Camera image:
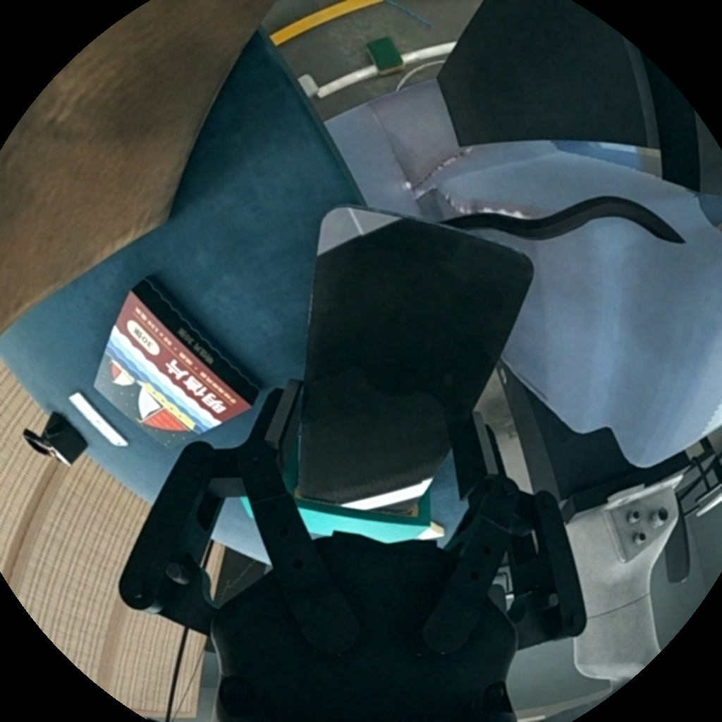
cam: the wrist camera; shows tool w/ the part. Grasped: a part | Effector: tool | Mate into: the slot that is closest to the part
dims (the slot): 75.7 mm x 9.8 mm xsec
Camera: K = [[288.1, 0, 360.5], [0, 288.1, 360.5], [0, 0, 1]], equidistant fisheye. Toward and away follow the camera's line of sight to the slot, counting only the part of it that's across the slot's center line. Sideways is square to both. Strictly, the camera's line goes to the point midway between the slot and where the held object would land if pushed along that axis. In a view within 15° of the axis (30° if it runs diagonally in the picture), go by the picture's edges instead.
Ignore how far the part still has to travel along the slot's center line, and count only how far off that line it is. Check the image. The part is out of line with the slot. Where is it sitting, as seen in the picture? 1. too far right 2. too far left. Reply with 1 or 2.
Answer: 2
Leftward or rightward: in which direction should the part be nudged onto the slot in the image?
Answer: Rightward
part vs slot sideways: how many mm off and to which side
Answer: 1.4 mm, left
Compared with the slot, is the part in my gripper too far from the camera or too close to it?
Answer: It's too close to the camera.
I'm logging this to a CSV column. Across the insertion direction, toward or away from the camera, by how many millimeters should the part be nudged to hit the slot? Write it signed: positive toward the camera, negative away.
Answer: -2.6
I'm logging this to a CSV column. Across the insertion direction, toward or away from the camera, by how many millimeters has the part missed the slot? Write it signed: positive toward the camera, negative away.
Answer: 2.6
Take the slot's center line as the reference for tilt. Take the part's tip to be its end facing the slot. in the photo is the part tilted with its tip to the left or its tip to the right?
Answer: right
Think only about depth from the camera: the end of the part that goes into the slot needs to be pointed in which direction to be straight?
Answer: Away from the camera
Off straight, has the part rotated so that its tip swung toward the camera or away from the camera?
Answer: Toward the camera
